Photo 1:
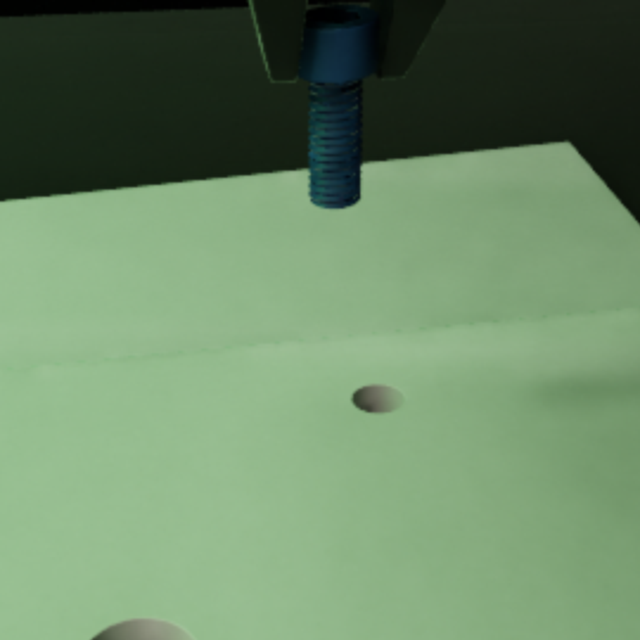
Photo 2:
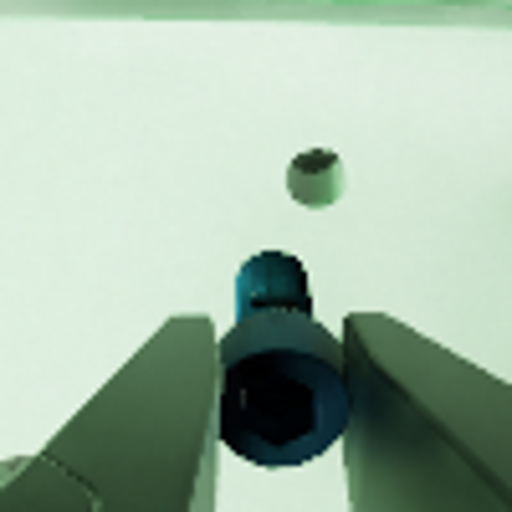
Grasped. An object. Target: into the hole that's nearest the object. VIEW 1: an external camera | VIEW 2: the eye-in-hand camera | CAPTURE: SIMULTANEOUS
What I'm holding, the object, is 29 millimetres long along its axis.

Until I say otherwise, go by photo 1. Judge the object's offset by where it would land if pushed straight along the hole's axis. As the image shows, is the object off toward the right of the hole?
No
